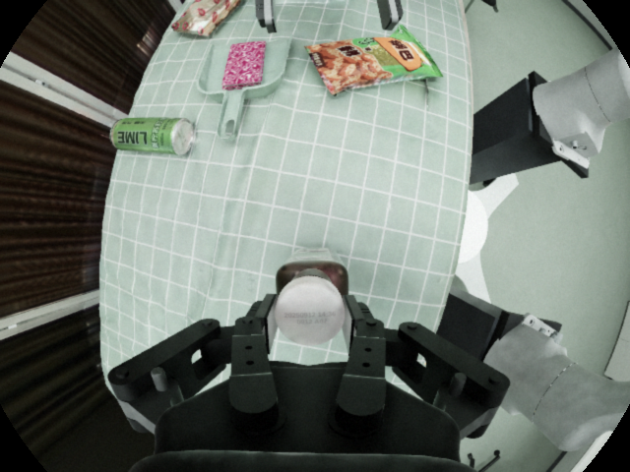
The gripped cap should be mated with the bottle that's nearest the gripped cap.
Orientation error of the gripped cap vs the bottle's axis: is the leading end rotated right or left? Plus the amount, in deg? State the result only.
Left, 2°

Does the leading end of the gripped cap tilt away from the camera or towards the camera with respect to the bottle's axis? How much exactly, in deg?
Towards, 4°

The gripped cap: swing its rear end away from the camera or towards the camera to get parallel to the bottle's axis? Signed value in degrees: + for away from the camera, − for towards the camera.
-4

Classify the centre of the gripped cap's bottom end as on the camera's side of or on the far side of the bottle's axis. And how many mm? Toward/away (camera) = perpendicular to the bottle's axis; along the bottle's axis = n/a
0 mm

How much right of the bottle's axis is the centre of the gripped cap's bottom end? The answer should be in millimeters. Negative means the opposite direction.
0

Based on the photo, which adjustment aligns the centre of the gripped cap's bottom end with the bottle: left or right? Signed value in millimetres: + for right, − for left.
0

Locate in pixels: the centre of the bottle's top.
x=310, y=298

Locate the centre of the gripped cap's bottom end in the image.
x=310, y=306

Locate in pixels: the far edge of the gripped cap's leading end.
x=306, y=335

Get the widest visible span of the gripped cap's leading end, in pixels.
66 px

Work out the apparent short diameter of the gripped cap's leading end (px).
59 px

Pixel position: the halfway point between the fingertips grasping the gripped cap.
x=309, y=312

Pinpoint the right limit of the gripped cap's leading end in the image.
x=342, y=310

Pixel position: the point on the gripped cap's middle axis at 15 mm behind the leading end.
x=309, y=317

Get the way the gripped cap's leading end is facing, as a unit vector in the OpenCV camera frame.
[-0.01, -0.11, 0.99]

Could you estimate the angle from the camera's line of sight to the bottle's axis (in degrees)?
17°

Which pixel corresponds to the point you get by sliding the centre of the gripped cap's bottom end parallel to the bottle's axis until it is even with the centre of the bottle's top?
x=310, y=299

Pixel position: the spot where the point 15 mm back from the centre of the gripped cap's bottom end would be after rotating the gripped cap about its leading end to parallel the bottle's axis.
x=308, y=315
